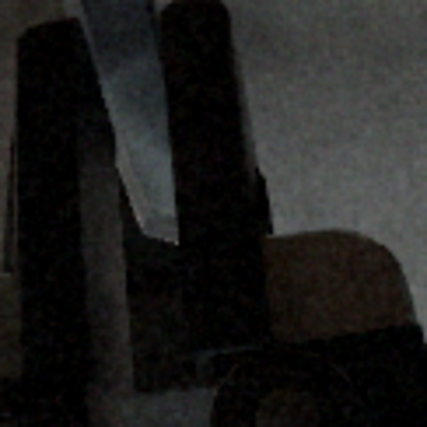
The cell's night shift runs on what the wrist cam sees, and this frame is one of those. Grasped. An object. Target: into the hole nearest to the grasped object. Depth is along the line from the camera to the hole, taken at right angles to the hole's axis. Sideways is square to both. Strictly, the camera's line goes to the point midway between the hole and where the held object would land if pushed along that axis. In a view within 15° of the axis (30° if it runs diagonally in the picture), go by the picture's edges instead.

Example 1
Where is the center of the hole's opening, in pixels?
(151, 263)
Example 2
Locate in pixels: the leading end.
(183, 234)
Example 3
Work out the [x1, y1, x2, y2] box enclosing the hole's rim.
[95, 225, 210, 300]
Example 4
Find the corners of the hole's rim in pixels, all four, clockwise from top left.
(95, 244), (206, 225), (210, 282), (95, 300)
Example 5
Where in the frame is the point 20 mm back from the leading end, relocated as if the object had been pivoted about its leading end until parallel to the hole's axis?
(143, 151)
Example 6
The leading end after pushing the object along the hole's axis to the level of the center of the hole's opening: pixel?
(193, 256)
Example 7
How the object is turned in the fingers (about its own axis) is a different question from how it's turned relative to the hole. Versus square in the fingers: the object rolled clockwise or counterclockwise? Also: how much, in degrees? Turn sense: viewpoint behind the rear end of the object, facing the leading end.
26 deg clockwise
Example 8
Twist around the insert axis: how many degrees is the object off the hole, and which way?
25°, clockwise
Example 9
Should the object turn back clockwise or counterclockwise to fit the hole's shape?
counterclockwise
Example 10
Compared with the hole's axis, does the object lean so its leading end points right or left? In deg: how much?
5 deg left
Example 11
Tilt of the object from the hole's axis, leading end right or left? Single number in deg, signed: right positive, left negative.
-5
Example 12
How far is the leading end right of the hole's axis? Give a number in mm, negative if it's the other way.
6.0
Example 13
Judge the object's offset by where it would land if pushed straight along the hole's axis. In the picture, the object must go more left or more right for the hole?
More left
